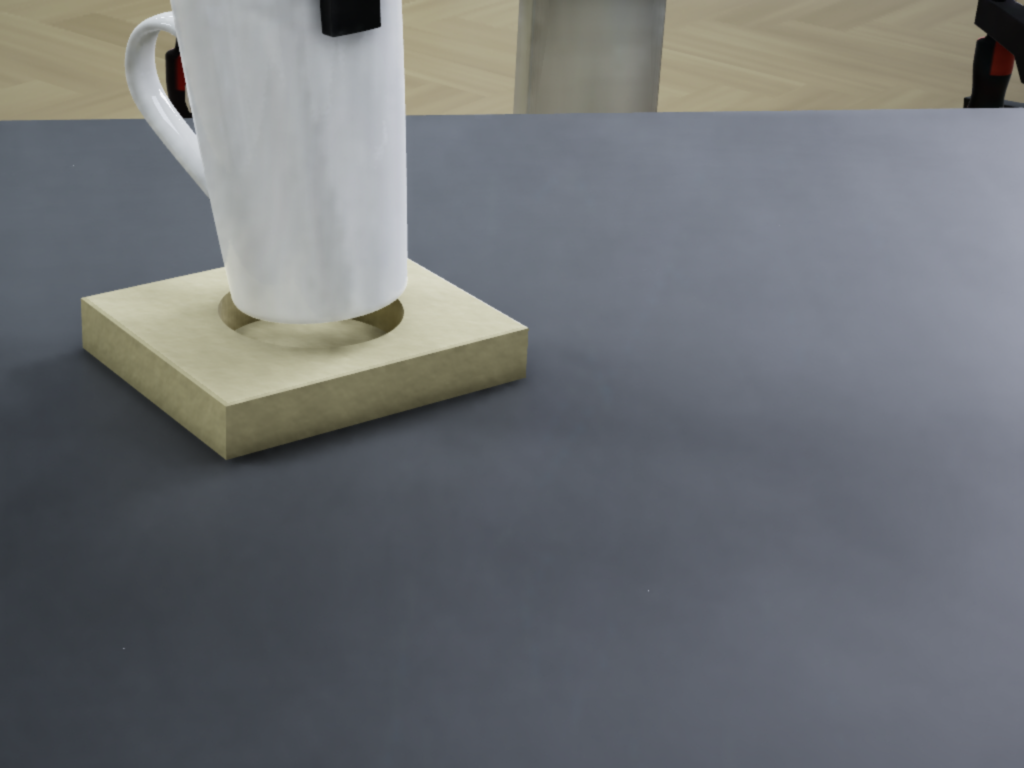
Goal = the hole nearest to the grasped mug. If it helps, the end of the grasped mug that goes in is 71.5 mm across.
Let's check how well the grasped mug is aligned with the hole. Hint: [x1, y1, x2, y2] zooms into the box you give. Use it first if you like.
[30, 0, 630, 600]
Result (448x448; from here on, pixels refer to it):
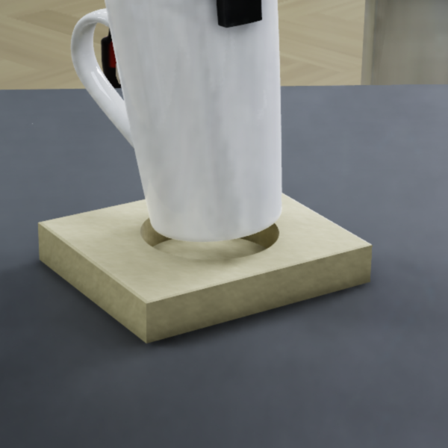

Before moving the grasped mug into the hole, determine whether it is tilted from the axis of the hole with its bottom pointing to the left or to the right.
right

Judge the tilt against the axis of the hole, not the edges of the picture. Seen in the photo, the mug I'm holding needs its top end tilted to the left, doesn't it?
No

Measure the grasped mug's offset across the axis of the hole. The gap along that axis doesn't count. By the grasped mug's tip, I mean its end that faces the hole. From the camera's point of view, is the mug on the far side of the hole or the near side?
The near side

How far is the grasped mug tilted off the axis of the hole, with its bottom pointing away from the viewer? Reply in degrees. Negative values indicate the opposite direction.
-2

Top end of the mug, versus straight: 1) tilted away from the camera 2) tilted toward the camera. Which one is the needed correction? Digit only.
2

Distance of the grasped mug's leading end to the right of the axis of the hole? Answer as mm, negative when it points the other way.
3.4
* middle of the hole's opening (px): [210, 230]
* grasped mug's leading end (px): [217, 218]
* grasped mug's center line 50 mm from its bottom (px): [206, 126]
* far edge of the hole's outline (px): [210, 204]
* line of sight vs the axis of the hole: 67°
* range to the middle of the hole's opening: 82.8 cm
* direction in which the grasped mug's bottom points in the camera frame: [0.07, 0.91, 0.40]
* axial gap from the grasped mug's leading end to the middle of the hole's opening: 9.6 mm
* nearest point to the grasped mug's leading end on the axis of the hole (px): [210, 214]
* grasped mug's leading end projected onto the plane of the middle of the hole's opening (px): [216, 234]
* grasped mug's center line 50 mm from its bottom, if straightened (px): [218, 127]
